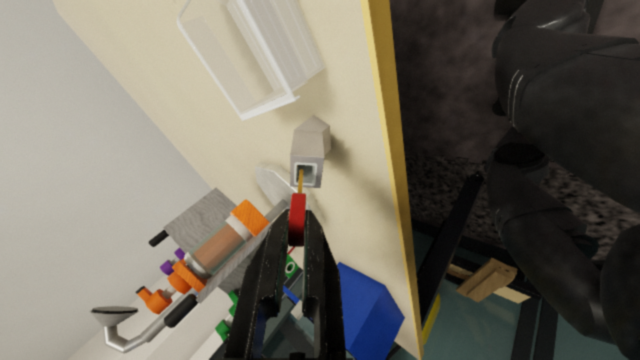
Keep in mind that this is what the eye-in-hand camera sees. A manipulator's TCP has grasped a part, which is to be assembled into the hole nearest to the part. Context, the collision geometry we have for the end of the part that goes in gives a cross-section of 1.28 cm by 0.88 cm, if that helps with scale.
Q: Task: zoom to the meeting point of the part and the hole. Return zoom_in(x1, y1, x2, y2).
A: zoom_in(250, 130, 350, 230)
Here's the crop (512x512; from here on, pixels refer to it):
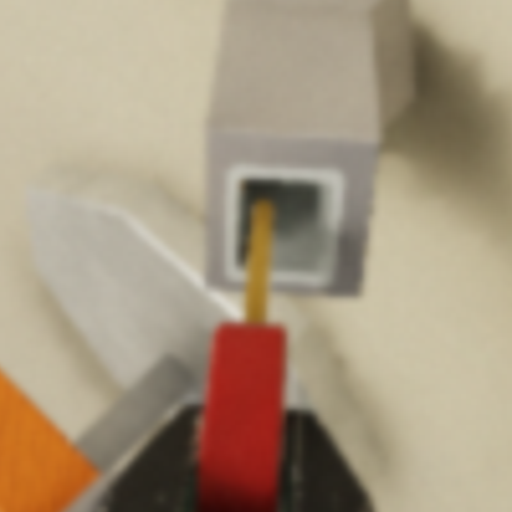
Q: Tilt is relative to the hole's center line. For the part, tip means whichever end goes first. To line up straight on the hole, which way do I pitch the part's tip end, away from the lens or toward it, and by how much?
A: Away from the lens, 2°
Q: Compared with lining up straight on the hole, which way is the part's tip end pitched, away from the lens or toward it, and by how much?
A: Toward the lens, 2°
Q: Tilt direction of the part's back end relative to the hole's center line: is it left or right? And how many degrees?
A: Left, 1°
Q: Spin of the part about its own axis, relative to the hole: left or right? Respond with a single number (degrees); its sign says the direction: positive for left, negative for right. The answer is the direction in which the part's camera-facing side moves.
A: 2
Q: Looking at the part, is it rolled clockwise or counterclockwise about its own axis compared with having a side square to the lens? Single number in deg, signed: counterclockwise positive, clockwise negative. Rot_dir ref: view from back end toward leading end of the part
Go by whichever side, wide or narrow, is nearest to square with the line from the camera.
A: 3
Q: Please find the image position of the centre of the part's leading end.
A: [264, 217]
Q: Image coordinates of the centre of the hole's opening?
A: [283, 227]
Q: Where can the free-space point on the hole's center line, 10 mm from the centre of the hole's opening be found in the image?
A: [281, 269]
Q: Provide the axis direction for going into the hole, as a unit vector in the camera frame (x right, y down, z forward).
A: [-0.03, -0.63, 0.77]
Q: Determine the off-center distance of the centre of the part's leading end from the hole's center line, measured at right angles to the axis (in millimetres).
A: 3.9 mm
